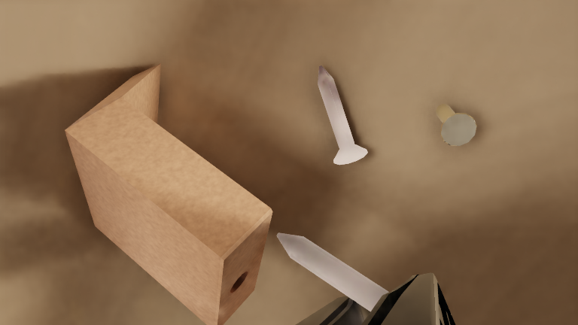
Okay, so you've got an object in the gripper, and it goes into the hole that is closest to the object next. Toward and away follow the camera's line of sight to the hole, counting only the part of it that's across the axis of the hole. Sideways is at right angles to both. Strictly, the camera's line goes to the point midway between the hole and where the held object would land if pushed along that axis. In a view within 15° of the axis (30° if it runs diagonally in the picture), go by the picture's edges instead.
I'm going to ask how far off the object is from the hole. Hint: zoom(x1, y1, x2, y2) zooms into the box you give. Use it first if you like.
zoom(190, 65, 450, 325)
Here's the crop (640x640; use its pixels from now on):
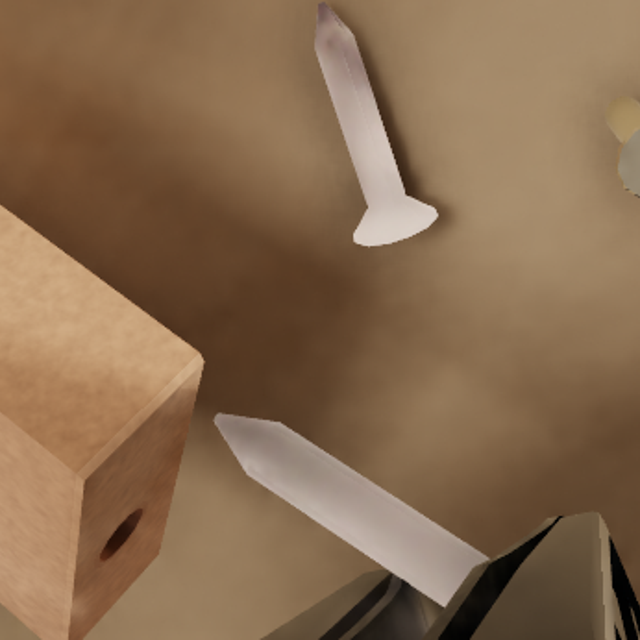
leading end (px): (216, 417)
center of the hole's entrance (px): (121, 534)
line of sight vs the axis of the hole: 77°
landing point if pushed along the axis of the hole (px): (191, 398)

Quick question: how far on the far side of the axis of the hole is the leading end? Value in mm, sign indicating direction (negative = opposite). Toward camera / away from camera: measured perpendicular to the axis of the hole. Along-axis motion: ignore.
-8.7

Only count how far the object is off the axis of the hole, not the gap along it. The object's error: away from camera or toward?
Toward the camera.

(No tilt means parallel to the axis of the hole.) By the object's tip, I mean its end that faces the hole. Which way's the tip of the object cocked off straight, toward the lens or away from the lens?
Away

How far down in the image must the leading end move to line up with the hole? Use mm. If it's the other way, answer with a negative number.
11.0

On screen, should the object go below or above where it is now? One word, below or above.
below

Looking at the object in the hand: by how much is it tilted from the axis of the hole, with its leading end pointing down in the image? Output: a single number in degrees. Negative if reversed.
3

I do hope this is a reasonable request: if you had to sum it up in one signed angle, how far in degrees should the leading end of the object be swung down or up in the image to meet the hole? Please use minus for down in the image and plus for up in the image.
+3°
